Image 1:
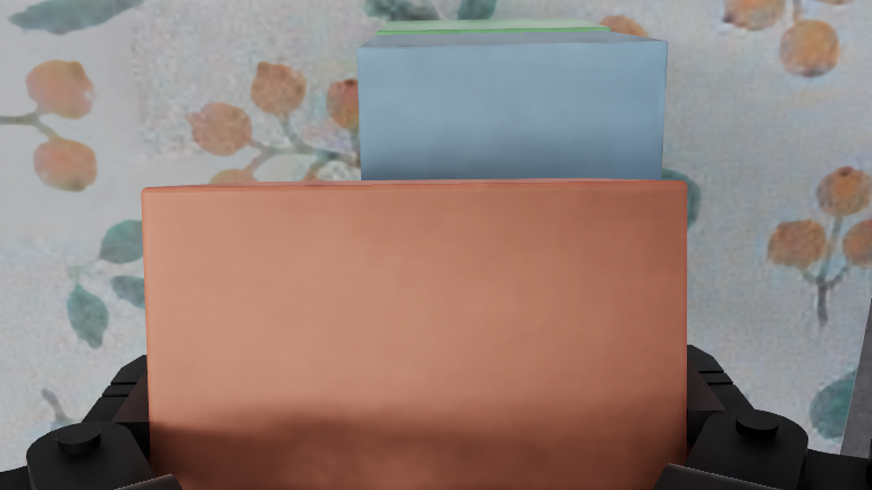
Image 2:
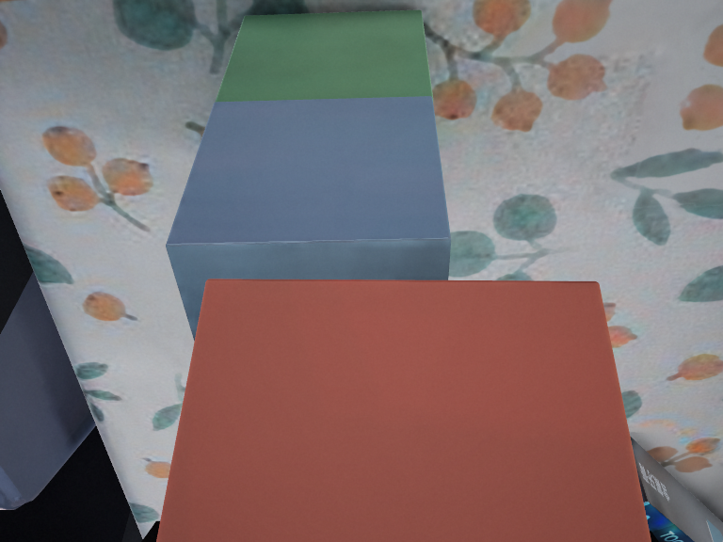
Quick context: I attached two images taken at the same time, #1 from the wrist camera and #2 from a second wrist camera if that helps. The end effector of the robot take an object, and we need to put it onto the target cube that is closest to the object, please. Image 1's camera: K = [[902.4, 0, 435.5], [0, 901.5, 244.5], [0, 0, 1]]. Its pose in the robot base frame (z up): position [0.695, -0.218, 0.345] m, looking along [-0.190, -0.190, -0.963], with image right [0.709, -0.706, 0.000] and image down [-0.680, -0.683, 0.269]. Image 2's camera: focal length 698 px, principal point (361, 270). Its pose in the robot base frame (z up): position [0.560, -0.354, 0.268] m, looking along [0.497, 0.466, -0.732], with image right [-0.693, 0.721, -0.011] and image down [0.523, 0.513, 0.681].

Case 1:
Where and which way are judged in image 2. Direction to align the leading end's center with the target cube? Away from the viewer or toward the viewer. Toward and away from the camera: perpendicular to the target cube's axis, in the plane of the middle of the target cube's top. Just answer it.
Away

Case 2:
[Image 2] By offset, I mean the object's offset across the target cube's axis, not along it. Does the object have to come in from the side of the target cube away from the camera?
No

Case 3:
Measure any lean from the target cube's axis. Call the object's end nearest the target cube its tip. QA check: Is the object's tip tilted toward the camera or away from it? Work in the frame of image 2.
The tip is tilted 12° toward the camera.
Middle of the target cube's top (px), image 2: (318, 339)
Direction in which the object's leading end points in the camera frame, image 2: [0.03, -0.81, 0.58]
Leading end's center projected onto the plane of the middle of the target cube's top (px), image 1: (421, 300)
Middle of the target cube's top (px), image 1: (511, 198)
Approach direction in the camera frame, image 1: [0.00, -0.27, 0.96]
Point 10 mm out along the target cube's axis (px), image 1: (514, 208)
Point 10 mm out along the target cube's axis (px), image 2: (316, 367)
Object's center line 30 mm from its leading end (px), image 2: (398, 508)
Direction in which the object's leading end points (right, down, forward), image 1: [-0.03, -0.07, 1.00]

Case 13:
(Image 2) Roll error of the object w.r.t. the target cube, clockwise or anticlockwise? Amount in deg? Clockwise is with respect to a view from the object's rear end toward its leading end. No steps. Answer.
0°
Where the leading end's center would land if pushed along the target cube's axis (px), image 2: (395, 272)

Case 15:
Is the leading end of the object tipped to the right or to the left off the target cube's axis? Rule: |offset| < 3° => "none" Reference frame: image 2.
none
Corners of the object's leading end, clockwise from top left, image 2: (205, 277), (599, 279), (533, 435), (264, 430)
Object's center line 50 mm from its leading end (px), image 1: (421, 411)

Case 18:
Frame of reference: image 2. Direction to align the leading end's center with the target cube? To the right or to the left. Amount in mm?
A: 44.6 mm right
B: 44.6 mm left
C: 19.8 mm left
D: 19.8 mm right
C

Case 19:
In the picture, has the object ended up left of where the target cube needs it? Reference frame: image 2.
No
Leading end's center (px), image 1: (419, 349)
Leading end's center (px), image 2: (398, 370)
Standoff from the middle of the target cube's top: 31.2 mm

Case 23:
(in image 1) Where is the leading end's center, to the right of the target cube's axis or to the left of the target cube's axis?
Left
